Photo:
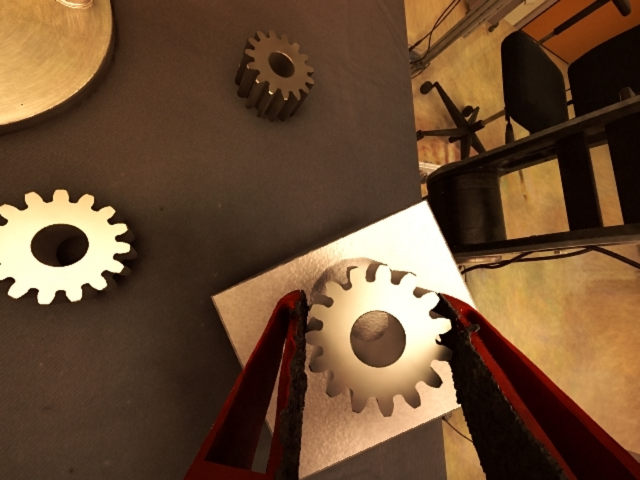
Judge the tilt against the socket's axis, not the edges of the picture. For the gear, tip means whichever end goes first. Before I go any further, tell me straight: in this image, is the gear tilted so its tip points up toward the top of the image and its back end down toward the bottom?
No
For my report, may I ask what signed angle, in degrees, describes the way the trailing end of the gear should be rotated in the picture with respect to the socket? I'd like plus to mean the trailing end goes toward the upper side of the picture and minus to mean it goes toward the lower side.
-3.7°
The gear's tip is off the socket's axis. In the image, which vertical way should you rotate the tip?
Up
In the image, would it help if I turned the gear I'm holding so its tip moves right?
No
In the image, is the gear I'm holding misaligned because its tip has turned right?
Yes
